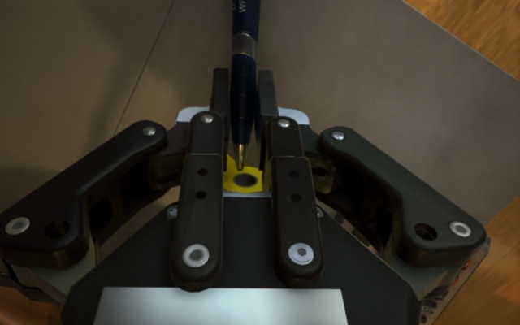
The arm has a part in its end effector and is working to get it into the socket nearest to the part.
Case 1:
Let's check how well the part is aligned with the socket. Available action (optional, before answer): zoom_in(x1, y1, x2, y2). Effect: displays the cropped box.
zoom_in(190, 110, 290, 210)
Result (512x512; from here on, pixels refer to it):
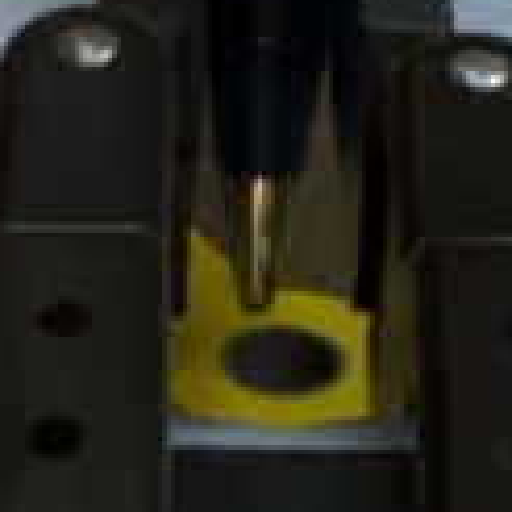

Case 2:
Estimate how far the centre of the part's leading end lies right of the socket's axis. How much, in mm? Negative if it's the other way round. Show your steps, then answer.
Leading end at x=255, y=308, socket at x=283, y=360
Gap along the axis ≈ 3.0 mm
Pushed straight in, it lands at x=254, y=335
Its miss has a component of 30.8 px left
Scale that way ≈ 10.98 px/mm
Offset = 30.8 / 10.98 = 2.8 mm
Answer: -2.8

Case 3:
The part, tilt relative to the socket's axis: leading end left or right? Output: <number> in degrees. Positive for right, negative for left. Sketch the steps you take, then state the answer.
Leading end at x=255, y=308
20 mm back along its center line: x=263, y=107
If it were straight, that would be at x=265, y=113
The difference has a component of 2.1 px left
At about 11.59 px/mm, that's 2.1 / 11.59 = 0.2 mm
Its rear end leans asin(0.2 / 20) = 1° that way, so its leading end points right
Answer: 1

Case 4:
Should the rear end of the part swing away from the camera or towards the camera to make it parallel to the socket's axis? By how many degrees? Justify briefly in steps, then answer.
If it were straight, the part would be seen about 57° from end-on
It's seen about 61° from end-on
Its rear end leans 61 - 57 = 4° away from the camera, so its leading end points towards the camera
Answer: 4° towards

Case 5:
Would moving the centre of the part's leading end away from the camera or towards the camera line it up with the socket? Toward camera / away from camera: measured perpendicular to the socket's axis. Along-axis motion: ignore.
Towards

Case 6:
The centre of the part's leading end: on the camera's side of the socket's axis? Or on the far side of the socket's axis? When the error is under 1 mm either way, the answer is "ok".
Far side

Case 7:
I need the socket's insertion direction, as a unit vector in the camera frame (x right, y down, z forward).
[-0.07, 0.85, 0.52]

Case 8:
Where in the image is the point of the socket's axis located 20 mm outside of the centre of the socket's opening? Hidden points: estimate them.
x=294, y=167
